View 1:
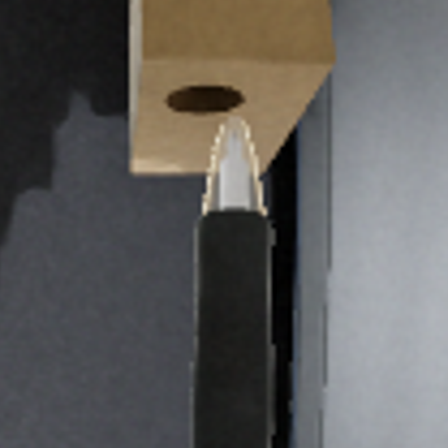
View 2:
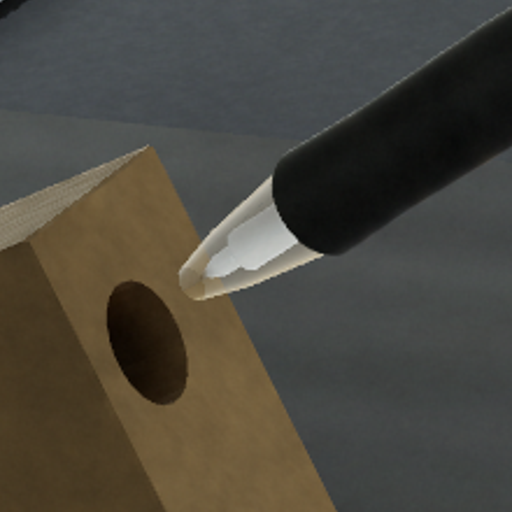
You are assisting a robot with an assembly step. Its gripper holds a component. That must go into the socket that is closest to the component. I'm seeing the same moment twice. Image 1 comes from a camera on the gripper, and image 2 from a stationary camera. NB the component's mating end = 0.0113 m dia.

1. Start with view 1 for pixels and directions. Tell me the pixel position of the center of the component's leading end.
(233, 123)
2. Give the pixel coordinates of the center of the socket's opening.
(204, 100)
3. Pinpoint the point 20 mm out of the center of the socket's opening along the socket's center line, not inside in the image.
(209, 218)
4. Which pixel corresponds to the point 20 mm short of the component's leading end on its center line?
(234, 240)
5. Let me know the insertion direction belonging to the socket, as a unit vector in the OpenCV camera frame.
[-0.02, -1.00, 0.09]
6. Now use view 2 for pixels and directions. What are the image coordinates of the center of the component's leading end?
(191, 283)
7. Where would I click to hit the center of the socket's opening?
(147, 342)
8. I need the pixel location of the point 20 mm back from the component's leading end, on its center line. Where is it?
(331, 193)
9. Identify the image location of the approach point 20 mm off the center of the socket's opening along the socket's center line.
(310, 277)
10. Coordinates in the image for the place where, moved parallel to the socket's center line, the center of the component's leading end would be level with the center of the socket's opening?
(150, 300)
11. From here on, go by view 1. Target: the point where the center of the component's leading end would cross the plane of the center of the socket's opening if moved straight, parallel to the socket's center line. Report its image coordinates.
(232, 93)
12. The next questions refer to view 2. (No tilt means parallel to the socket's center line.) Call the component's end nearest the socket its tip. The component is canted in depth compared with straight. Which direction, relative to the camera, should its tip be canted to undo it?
Toward the camera
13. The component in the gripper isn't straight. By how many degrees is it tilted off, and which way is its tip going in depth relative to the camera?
5.3°, tip away from the camera
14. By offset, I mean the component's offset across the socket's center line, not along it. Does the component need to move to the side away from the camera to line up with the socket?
No
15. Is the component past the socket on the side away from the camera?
Yes
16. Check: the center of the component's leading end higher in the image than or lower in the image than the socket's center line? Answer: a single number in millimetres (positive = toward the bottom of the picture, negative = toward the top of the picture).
-4
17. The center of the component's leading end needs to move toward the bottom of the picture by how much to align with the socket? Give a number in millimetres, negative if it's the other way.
4
